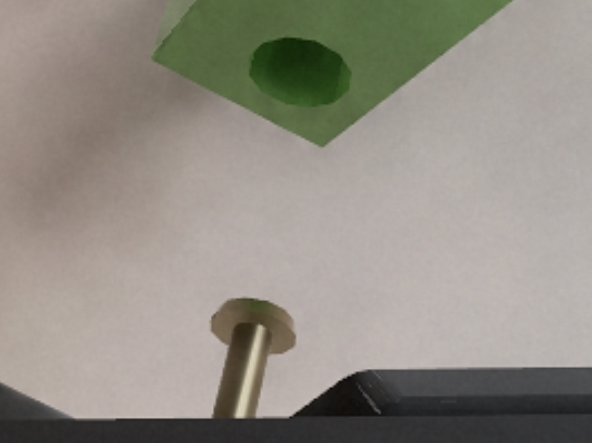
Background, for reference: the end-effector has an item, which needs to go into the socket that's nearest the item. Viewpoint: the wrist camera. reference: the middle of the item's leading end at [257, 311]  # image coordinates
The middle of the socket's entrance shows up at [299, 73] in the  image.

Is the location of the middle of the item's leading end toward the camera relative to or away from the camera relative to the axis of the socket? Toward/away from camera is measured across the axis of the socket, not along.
Away
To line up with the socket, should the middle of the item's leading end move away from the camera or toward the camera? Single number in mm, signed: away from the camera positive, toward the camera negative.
-4.8
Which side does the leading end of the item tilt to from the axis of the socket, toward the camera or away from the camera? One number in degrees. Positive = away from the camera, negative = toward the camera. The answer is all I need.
+5
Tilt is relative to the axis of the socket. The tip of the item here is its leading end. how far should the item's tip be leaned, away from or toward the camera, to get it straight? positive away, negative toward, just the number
-5°
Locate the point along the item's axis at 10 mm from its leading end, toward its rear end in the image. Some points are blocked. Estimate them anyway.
[240, 386]
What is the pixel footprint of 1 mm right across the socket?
7.9
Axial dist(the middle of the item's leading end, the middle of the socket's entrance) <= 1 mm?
No
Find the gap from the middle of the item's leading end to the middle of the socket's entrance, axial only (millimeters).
31.5 mm
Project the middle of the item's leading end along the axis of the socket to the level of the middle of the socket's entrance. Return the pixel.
[304, 99]
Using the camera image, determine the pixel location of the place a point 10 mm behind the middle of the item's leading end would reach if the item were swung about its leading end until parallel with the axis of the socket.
[240, 389]
